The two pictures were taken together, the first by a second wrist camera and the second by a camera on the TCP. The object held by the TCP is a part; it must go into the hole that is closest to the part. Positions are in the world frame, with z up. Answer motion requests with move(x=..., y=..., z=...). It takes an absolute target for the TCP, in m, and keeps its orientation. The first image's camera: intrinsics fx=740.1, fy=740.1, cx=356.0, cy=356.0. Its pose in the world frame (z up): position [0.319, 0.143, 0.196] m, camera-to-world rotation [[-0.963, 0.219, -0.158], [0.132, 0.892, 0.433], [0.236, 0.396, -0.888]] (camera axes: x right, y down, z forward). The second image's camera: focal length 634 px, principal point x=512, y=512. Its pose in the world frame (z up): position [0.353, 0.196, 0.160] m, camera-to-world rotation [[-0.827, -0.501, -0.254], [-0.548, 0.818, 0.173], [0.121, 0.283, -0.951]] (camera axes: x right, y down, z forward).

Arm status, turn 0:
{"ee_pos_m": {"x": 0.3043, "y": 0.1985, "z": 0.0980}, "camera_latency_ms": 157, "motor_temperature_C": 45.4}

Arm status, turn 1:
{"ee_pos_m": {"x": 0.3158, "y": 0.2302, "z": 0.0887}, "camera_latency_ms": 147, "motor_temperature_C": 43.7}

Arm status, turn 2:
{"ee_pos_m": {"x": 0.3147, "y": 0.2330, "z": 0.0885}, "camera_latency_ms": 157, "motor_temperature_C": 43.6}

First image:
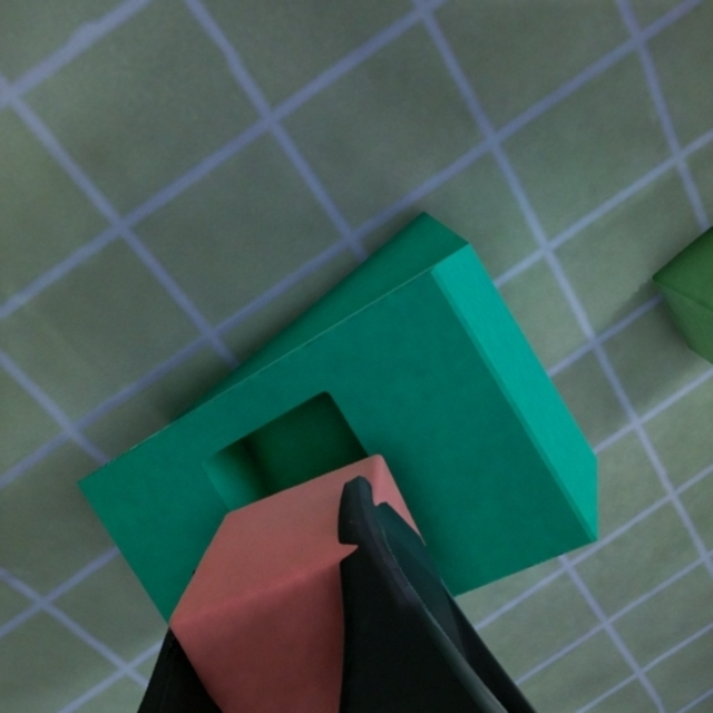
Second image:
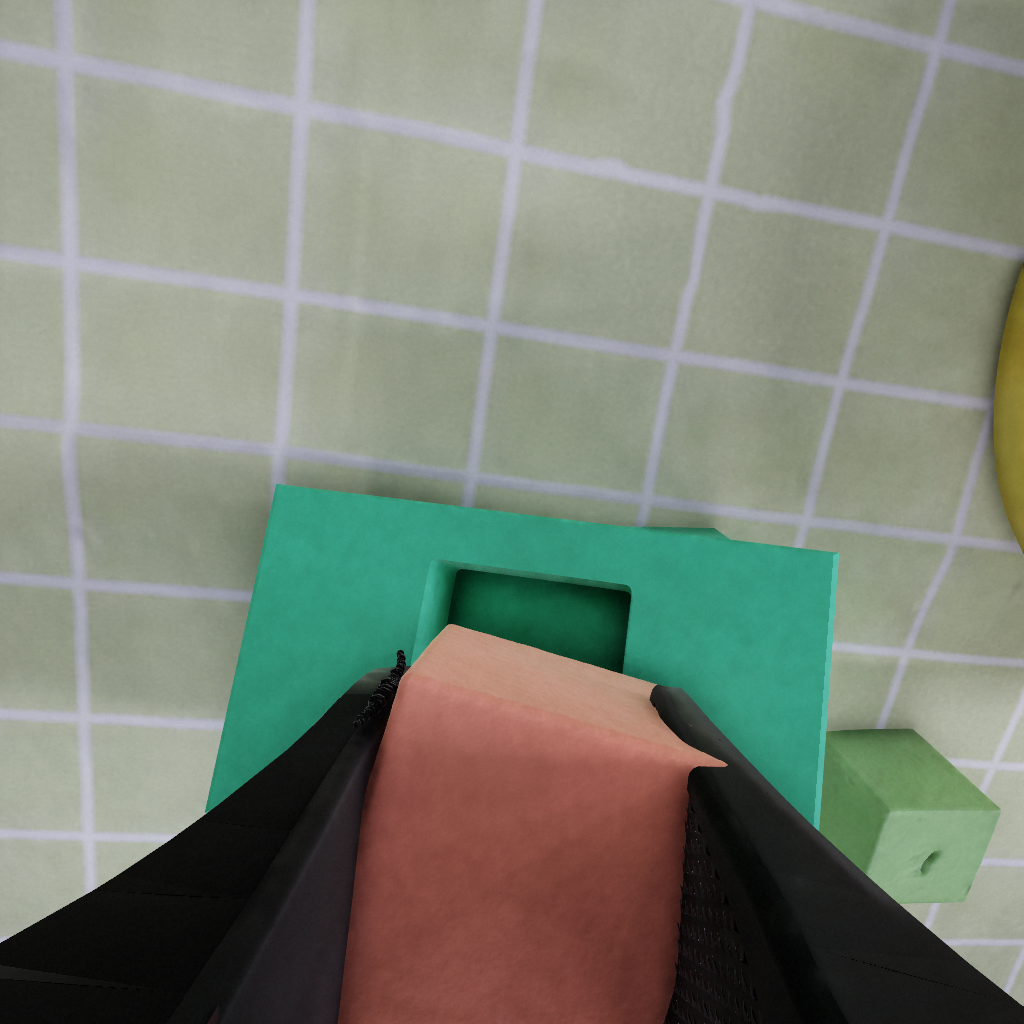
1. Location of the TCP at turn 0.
{"x": 0.3043, "y": 0.1985, "z": 0.0980}

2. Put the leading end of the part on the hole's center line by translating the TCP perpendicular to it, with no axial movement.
move(x=0.3225, y=0.2258, z=0.0821)

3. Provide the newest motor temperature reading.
43.6 C
